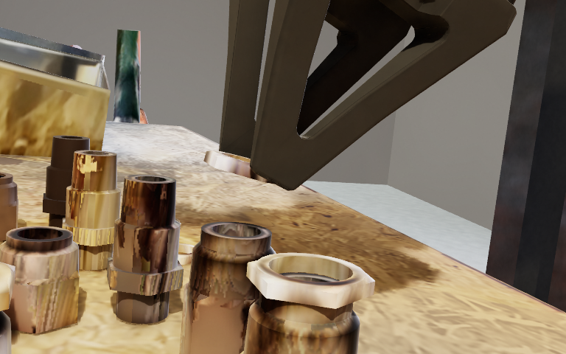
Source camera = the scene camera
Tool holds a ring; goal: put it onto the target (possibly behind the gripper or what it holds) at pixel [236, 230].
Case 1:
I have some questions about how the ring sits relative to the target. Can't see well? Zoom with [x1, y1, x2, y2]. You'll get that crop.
[200, 130, 350, 280]
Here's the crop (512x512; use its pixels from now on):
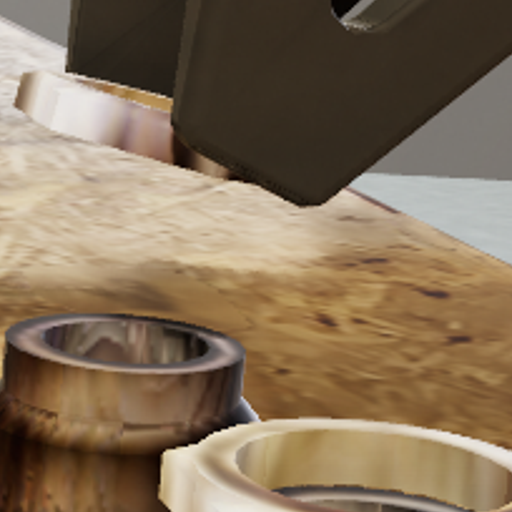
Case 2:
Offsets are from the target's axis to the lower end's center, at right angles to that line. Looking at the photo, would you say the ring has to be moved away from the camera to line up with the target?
No
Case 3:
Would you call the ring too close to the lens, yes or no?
No
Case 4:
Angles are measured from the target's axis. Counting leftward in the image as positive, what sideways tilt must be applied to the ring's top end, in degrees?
10°
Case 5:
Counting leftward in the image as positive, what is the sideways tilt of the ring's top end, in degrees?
-10°
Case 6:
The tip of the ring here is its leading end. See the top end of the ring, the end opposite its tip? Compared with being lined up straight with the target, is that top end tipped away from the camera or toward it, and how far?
Away from the camera, 4 degrees.
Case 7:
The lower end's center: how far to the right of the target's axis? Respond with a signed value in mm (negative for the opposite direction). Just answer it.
2
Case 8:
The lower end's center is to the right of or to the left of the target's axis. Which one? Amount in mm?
Right, 2 mm
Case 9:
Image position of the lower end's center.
[165, 150]
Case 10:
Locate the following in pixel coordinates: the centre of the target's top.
[126, 341]
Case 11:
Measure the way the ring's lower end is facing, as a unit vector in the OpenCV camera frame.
[-0.27, 0.96, 0.07]
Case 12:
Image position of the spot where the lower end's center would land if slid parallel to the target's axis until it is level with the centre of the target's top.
[150, 332]
